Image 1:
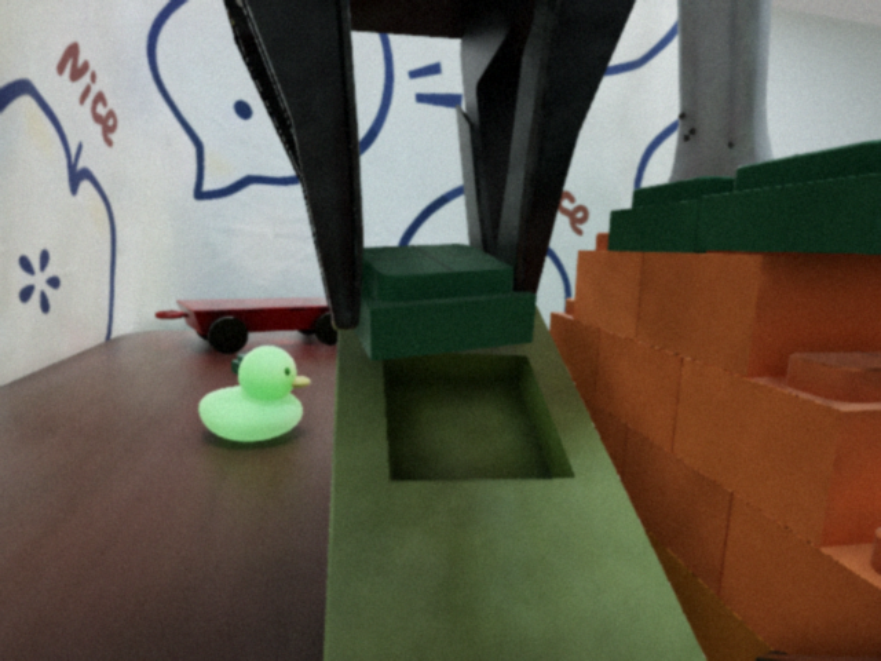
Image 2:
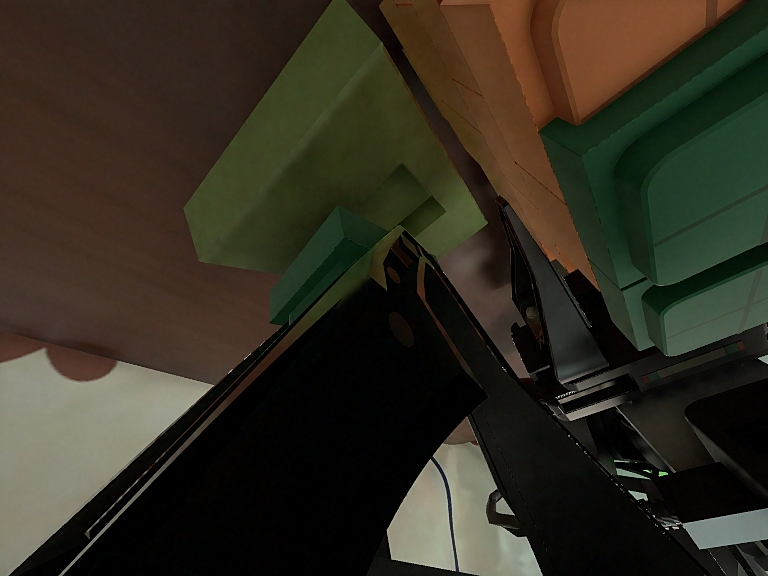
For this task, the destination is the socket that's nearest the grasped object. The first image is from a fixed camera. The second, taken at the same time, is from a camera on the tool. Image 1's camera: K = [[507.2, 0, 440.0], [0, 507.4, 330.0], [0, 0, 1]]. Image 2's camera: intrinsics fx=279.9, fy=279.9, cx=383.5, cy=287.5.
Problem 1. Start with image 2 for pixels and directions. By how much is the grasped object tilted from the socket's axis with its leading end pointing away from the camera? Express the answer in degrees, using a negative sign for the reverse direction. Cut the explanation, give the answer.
15
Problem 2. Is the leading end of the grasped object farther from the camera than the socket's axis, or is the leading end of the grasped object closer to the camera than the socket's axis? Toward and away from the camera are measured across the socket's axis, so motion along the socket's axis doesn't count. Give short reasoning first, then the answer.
Image 2: leading end at (354, 273), socket at (382, 231)
Image 1: leading end at (428, 323), socket at (469, 408)
Let g be the gap along the axis, d the offset away from image 2's camera, and s the offset to the right in image 2
s ≈ -12.7 mm
In image 2 it looks 5.3 mm out along the axis: 0.86 g + 0.5 d + 0.04 s = 5.3
In image 1 it looks 14.4 mm out along the axis: 0.71 g - 0.7 d = 14.4
Solving: g = 11.8 mm, d = -8.6 mm
Answer: Closer
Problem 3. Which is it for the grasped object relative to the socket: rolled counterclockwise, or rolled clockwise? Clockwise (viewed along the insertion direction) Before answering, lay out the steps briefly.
Across its leading end, its midline runs from (299, 253) to (396, 288)
Matched to the socket, that would run from (306, 246) to (389, 293)
So it's rolled about 11° counterclockwise
Answer: Counterclockwise
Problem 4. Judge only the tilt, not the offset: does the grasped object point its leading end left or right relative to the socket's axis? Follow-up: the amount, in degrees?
Right, 11°
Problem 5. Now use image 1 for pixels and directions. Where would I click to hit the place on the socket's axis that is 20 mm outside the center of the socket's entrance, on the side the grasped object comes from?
(490, 332)
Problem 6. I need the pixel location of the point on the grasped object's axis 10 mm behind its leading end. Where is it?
(429, 276)
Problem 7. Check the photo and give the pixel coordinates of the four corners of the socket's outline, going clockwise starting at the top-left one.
(381, 350), (527, 355), (575, 478), (390, 481)
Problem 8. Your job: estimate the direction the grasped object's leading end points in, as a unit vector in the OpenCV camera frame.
[-0.03, 0.94, 0.34]
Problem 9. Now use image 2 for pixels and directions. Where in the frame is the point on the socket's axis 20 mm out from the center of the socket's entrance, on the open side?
(415, 284)
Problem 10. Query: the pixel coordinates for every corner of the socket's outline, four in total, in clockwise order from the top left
(304, 254), (401, 162), (446, 211), (371, 272)
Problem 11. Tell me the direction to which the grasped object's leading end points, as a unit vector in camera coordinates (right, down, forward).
[-0.22, -0.79, 0.57]
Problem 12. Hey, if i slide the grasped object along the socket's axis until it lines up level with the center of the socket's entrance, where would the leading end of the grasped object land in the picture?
(336, 239)
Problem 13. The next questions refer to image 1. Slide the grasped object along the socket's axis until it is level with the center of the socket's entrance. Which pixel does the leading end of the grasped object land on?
(421, 365)
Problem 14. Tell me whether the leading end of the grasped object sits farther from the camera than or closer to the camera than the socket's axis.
Farther
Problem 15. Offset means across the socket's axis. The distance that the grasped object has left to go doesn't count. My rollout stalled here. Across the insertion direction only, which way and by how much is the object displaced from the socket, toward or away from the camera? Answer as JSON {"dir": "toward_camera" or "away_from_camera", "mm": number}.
{"dir": "away_from_camera", "mm": 9.5}
